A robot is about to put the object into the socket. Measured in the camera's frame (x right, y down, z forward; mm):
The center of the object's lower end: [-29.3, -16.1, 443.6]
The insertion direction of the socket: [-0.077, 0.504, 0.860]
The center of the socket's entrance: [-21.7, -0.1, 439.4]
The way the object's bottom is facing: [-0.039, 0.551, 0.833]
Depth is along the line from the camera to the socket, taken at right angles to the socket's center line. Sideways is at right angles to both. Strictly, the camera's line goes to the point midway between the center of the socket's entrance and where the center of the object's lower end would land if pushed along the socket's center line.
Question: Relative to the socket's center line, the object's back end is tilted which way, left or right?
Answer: Left
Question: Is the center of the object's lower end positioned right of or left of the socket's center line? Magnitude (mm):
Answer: Left, 8.2 mm
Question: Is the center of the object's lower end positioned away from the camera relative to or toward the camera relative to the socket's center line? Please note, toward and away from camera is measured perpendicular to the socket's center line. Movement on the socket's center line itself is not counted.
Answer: Away
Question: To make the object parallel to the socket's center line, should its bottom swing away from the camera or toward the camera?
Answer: Away
